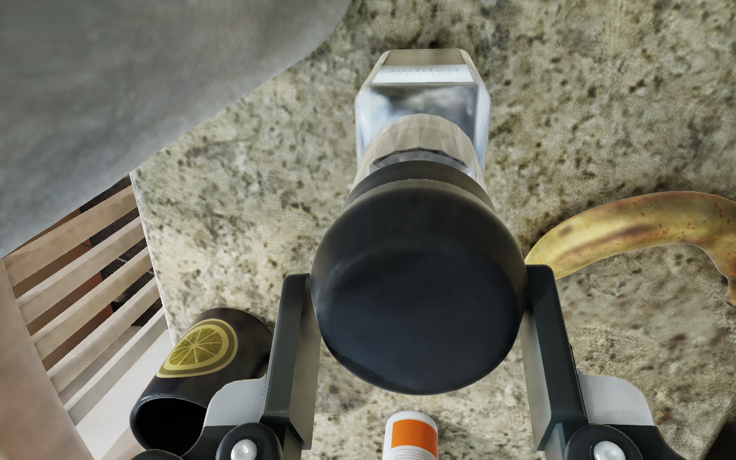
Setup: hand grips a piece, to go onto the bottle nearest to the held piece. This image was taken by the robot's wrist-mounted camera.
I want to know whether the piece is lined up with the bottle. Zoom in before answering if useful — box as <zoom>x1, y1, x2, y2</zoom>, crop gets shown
<zoom>210, 20, 550, 360</zoom>
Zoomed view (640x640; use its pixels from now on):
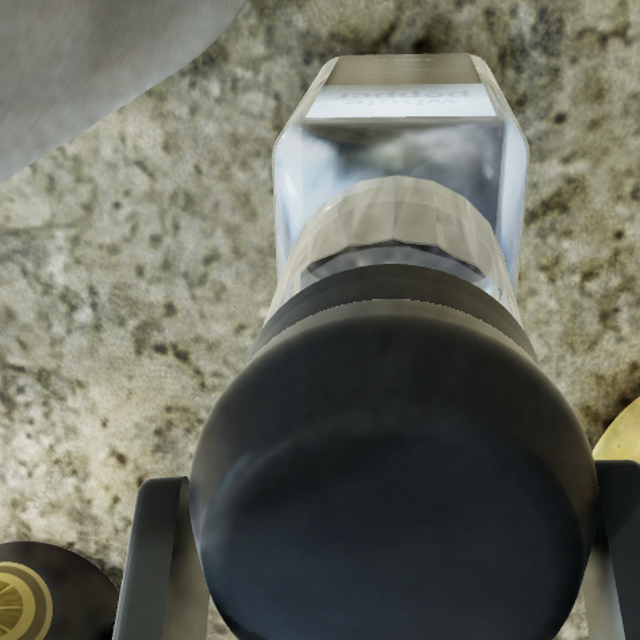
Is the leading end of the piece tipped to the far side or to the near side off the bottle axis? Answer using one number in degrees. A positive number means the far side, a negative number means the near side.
1
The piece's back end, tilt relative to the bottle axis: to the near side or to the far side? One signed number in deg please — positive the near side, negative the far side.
1
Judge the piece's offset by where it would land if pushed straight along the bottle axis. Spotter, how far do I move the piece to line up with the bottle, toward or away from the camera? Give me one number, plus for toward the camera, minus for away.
+3 mm
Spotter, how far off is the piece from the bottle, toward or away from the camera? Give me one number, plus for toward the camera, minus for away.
-3 mm
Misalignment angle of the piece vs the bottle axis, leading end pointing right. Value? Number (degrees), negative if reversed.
-1
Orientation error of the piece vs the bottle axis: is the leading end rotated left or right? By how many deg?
Left, 1°
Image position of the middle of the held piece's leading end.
(389, 406)
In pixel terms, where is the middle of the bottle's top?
(389, 370)
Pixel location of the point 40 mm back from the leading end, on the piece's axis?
(387, 565)
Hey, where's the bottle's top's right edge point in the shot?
(524, 377)
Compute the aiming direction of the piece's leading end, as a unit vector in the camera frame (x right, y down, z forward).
[0.10, -0.46, 0.88]
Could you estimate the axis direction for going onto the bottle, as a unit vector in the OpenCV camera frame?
[0.12, -0.48, 0.87]
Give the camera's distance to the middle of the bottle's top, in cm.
14.3 cm
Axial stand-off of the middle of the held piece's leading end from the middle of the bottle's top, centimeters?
0.7 cm
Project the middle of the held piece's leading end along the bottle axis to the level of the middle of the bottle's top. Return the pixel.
(390, 386)
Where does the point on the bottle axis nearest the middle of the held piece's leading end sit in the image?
(388, 389)
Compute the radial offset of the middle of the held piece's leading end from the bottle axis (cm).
0.3 cm
